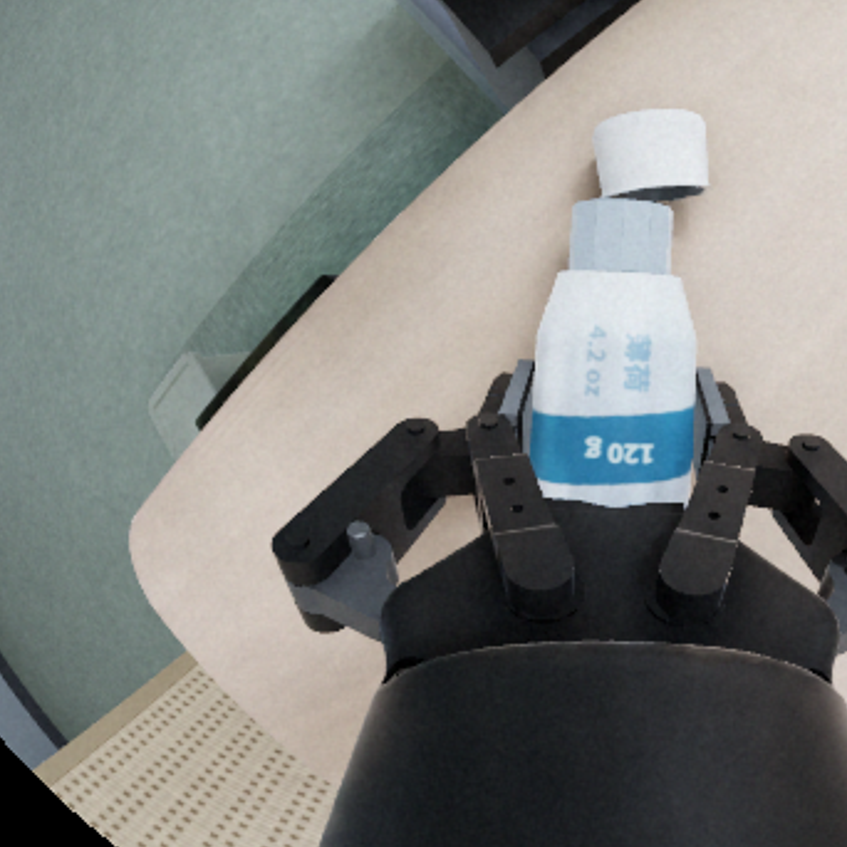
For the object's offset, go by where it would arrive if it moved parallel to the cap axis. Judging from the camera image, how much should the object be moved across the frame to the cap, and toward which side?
11.5 mm toward the right

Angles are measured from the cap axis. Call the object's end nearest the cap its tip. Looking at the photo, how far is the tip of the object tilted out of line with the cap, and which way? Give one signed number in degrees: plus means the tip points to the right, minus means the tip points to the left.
7.7°

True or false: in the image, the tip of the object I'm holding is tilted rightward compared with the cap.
True

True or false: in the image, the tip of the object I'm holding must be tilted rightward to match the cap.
False

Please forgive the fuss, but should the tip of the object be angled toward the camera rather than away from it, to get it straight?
Yes

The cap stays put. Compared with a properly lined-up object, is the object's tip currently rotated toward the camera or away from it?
The tip is rotated 3.9° away from the camera.
